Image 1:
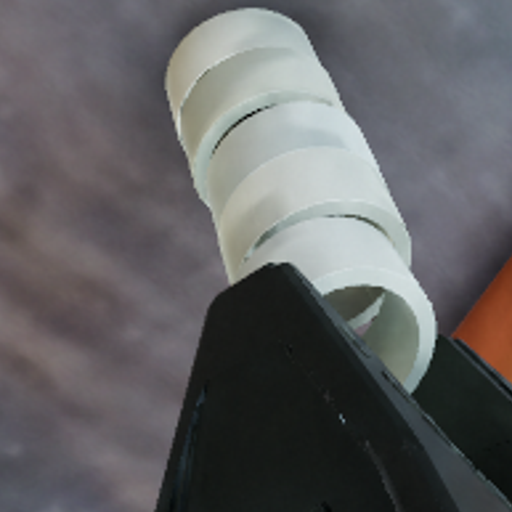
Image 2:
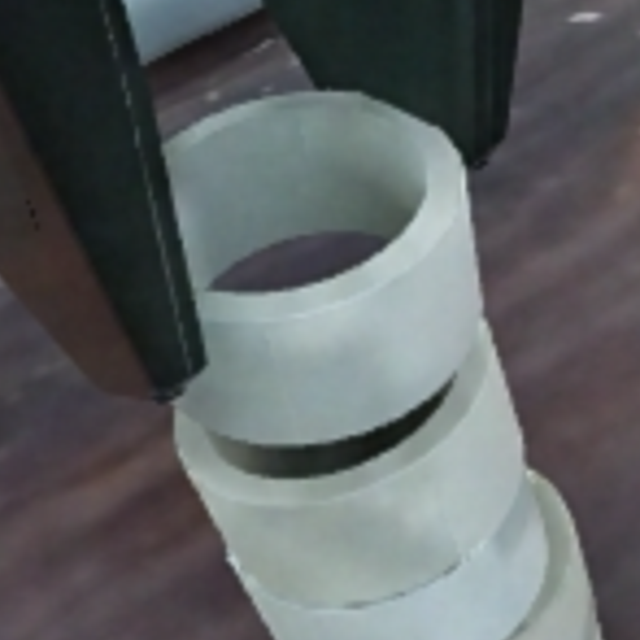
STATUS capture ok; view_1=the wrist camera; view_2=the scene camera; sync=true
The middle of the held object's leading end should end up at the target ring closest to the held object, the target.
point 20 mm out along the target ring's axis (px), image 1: x=376, y=413
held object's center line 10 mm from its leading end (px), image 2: x=283, y=197
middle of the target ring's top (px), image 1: x=325, y=274
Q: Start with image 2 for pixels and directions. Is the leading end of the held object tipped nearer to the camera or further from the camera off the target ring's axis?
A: further
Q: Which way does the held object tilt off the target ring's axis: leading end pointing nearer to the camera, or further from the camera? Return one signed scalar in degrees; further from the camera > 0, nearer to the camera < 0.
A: +7
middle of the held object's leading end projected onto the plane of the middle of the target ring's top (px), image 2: x=329, y=355
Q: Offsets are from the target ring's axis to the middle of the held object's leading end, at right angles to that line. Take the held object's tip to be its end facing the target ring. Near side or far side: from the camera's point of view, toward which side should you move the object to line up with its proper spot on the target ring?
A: Near side
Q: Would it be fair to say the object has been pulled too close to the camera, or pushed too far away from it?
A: pushed
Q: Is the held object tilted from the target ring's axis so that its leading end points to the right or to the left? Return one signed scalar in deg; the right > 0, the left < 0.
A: -6
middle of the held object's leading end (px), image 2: x=314, y=320
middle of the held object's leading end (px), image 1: x=314, y=299
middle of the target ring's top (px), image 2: x=327, y=377
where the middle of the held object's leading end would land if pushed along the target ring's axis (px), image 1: x=307, y=280
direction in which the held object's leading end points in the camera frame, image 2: [0.19, 0.75, 0.63]
